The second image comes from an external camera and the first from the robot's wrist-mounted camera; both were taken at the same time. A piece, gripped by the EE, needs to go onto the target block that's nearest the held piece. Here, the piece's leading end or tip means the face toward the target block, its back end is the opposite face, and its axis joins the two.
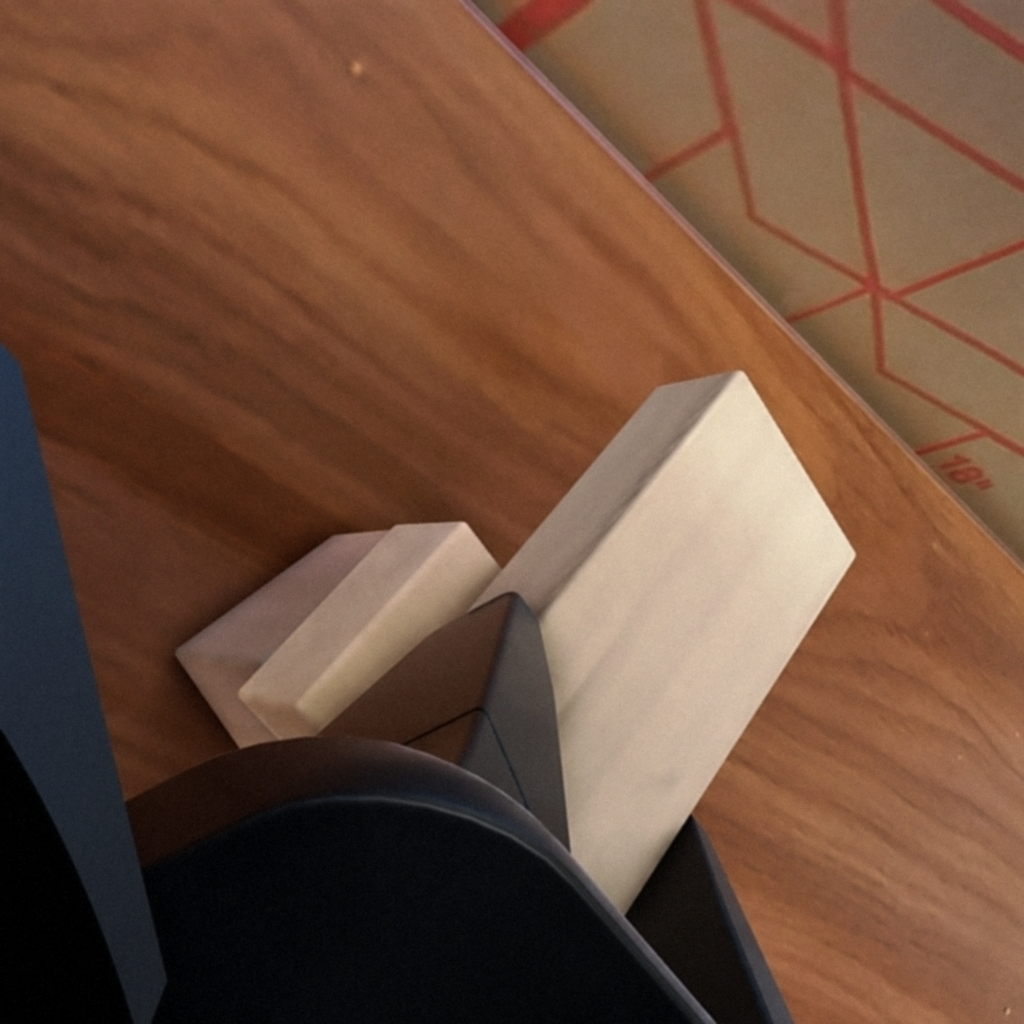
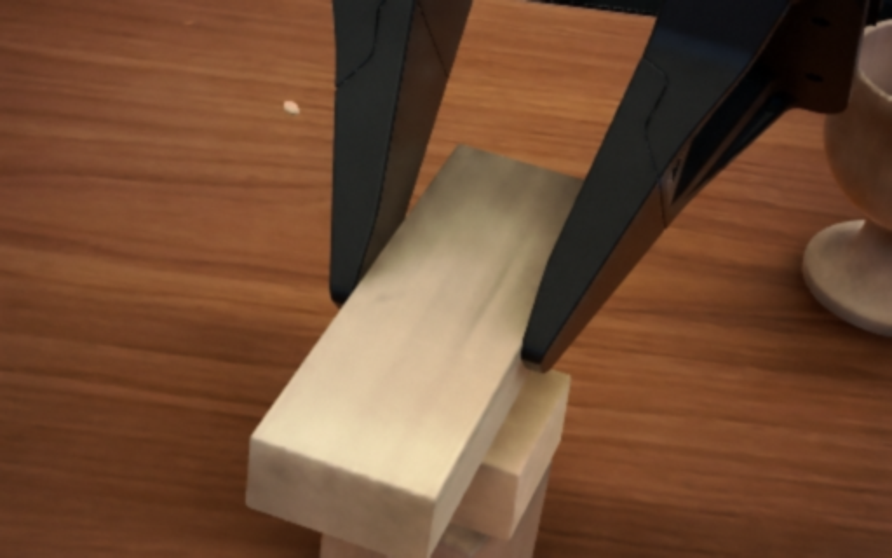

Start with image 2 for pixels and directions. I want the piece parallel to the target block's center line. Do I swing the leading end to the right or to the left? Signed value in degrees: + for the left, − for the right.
0
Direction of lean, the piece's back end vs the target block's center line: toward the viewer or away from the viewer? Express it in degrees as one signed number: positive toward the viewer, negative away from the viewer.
0
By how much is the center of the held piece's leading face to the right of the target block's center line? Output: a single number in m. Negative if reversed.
-0.0052
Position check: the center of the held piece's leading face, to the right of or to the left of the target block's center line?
left
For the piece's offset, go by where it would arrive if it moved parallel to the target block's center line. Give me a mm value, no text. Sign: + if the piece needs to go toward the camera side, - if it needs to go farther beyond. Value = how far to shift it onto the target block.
1.8
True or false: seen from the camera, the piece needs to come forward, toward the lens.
True
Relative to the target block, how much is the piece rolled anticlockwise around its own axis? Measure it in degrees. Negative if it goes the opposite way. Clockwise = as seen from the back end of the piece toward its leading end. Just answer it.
1
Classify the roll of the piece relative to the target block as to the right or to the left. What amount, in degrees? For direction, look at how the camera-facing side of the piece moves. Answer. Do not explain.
right, 1°
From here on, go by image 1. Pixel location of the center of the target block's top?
(462, 701)
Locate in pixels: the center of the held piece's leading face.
(509, 742)
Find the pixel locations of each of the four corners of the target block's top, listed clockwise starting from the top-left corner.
(468, 514), (605, 697), (457, 892), (289, 706)
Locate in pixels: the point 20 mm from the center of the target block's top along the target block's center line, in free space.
(576, 722)
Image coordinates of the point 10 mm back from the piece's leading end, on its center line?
(566, 754)
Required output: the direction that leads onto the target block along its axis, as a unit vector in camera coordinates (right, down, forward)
[-0.58, 0.04, 0.81]
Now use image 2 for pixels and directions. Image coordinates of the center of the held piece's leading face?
(438, 366)
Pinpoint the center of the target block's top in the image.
(465, 396)
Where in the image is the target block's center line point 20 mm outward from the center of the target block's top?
(479, 301)
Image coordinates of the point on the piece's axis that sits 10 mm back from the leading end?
(444, 319)
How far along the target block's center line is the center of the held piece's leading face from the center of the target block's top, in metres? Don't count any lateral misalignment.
0.0040 m
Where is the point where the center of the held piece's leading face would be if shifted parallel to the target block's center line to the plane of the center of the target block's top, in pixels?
(435, 384)
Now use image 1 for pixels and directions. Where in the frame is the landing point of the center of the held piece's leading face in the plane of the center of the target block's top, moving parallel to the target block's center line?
(488, 737)
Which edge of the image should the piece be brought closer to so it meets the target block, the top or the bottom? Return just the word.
top
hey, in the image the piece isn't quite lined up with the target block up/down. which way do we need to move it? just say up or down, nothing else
up
